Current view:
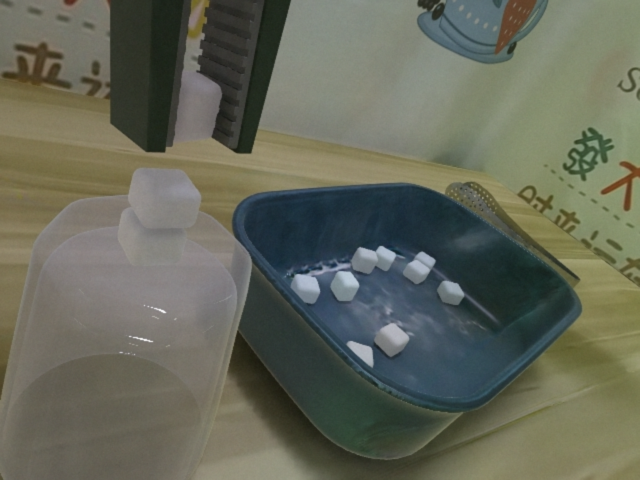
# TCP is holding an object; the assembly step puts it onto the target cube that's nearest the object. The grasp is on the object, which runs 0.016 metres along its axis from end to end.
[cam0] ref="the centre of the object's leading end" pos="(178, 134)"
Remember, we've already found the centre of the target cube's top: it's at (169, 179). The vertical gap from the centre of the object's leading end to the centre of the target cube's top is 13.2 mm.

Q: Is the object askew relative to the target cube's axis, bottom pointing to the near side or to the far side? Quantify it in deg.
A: 0°

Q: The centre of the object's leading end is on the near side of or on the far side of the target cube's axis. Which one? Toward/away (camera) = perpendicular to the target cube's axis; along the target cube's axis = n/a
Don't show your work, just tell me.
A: far side

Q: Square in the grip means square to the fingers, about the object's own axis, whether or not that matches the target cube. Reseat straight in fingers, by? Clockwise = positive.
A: +15°

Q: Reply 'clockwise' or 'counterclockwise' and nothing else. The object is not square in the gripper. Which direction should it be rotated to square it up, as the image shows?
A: clockwise

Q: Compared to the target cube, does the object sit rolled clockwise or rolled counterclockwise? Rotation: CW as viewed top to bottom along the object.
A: counterclockwise

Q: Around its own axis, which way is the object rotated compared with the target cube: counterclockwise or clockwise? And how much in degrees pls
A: 20° counterclockwise
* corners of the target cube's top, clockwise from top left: (135, 164), (184, 167), (203, 193), (152, 192)
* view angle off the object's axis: 68°
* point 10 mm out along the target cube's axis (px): (177, 148)
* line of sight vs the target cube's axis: 63°
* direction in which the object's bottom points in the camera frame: [-0.33, 0.81, 0.48]
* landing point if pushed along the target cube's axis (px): (168, 175)
